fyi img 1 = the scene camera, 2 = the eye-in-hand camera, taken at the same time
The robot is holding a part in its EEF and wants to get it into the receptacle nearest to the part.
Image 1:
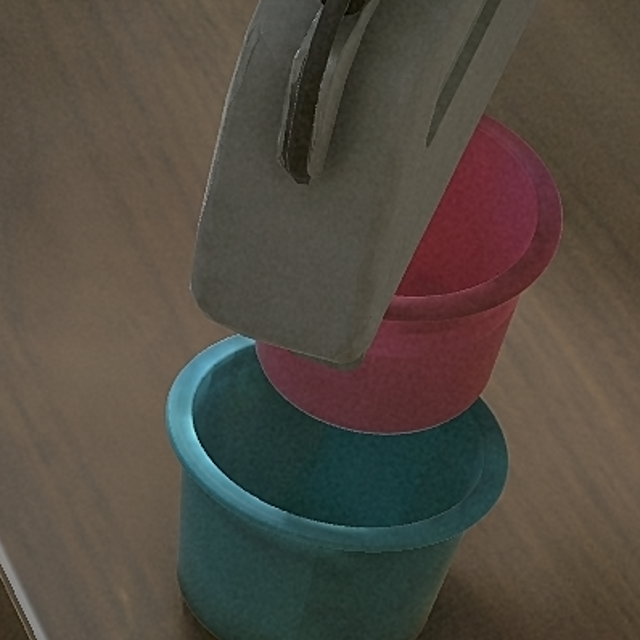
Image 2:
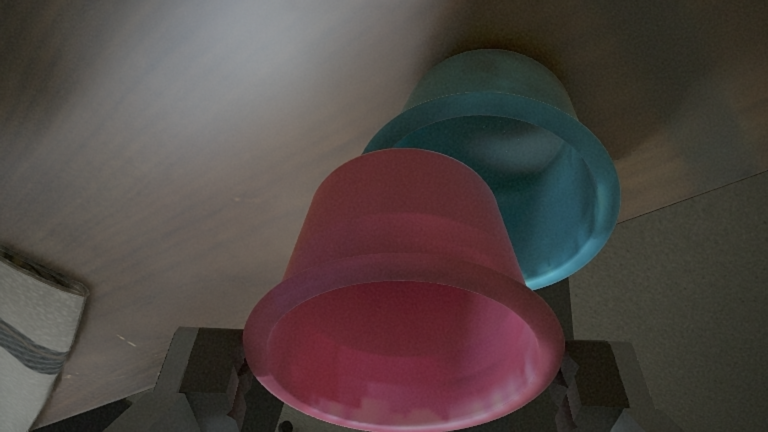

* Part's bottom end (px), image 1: (373, 351)
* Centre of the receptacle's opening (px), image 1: (339, 429)
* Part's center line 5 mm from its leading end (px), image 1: (376, 334)
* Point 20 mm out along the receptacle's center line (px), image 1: (356, 356)
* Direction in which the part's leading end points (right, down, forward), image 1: [-0.13, 0.72, 0.68]
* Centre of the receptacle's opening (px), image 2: (480, 212)
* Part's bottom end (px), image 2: (403, 219)
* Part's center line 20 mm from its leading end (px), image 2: (402, 275)
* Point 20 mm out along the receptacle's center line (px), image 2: (476, 264)
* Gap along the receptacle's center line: 6.9 mm
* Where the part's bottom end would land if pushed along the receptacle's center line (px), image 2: (407, 203)
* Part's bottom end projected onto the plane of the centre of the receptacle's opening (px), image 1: (367, 375)
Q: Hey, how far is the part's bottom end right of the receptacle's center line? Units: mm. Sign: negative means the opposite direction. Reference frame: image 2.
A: -21.0
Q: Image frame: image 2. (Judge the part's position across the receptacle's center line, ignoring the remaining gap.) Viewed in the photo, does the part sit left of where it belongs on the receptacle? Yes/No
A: Yes
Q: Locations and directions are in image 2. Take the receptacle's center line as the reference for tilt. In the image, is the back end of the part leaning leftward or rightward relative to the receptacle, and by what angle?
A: Rightward, 8°
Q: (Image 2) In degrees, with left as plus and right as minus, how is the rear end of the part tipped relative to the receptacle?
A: -8°
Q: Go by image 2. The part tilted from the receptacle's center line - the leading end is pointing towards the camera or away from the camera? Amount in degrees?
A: 2° towards
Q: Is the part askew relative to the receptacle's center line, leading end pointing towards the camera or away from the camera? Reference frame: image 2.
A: Towards
